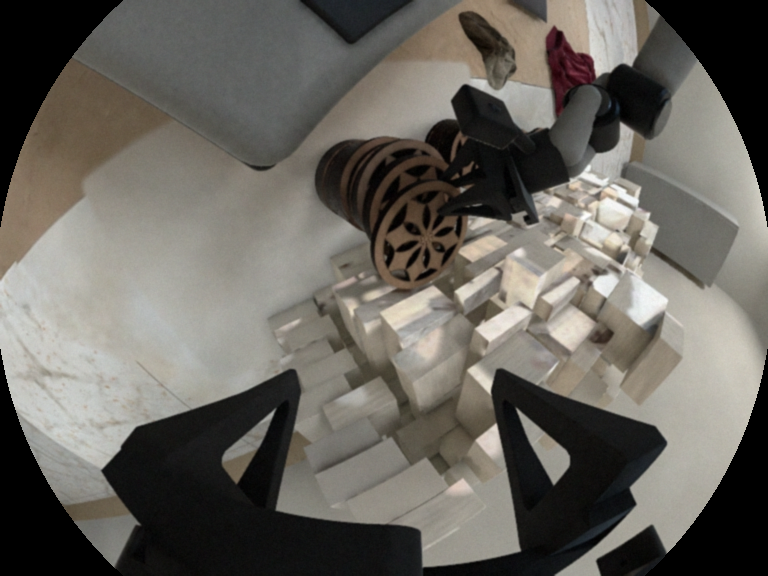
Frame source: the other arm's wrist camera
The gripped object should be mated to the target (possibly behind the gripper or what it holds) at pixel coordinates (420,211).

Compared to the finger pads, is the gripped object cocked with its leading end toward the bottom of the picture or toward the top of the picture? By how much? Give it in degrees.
Can't tell exactly from this view: probably between 59° up and 29° up. I'd look again from closer, or from another side.
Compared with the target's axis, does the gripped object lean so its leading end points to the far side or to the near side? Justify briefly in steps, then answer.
If it were straight, the gripped object would be seen about 45° from end-on
It's seen about 46° from end-on
Its tail end leans 46 - 45 = 1° to the far side, so its leading end points to the near side
=> Near side
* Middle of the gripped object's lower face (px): (421, 235)
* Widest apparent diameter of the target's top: 110 px
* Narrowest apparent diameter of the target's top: 84 px
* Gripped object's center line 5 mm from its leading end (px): (424, 237)
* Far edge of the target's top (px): (451, 231)
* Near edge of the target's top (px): (378, 186)
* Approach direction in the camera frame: [-0.49, -0.52, 0.70]
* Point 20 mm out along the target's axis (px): (430, 216)
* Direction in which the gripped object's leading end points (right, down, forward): [-0.51, -0.53, 0.68]
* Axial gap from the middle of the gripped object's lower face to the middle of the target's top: 19.3 mm
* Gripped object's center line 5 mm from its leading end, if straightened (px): (424, 236)
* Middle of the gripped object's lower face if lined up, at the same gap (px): (430, 216)
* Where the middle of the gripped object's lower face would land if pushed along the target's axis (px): (412, 229)
